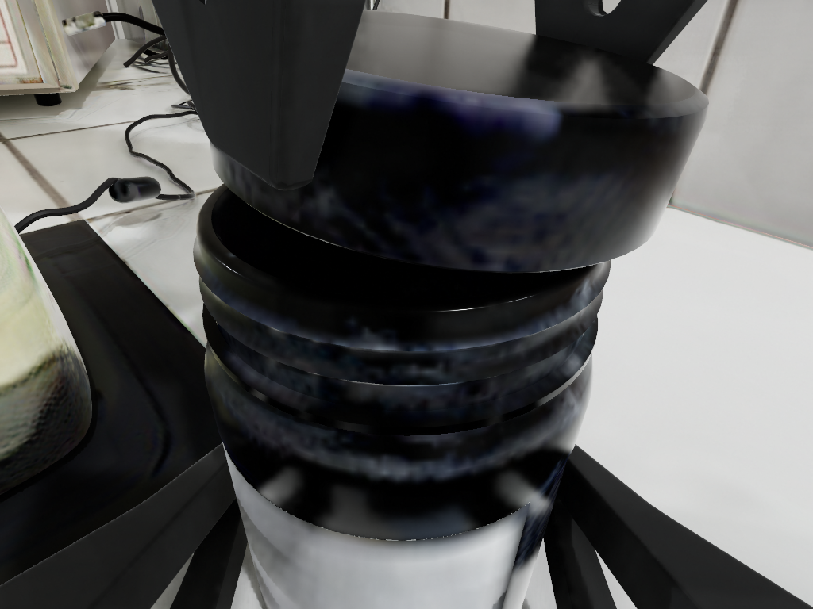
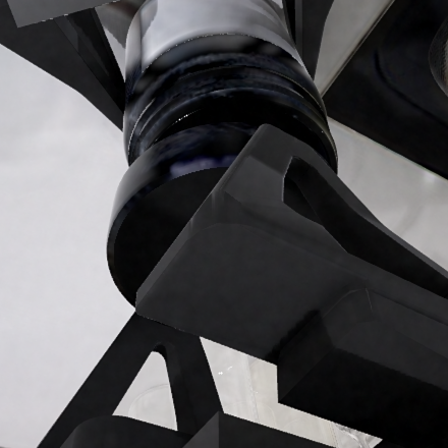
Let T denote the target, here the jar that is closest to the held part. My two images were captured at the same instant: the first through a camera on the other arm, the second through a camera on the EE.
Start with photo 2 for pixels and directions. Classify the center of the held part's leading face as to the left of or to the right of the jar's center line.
left
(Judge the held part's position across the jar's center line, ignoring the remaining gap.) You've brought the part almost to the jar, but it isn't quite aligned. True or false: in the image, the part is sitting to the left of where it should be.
True
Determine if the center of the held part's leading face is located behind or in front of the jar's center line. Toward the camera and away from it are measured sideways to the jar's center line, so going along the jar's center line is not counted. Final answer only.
behind
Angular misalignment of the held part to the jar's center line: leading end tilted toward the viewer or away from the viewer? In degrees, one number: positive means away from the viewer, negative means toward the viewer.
+1
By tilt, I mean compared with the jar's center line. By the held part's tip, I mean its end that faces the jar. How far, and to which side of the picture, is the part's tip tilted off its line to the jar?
6° to the right
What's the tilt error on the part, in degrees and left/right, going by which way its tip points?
6° right
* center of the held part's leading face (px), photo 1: (437, 163)
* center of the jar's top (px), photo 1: (403, 200)
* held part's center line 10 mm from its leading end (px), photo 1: (448, 95)
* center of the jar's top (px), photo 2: (240, 188)
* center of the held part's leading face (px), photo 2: (230, 218)
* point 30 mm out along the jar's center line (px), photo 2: (257, 262)
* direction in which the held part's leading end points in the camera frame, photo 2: [-0.09, -0.58, 0.81]
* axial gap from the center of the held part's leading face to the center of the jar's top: 3.5 mm
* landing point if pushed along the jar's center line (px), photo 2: (228, 210)
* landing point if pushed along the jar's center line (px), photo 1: (436, 185)
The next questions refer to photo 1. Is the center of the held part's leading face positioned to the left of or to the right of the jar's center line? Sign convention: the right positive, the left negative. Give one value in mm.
+4.9
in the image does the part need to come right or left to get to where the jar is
left
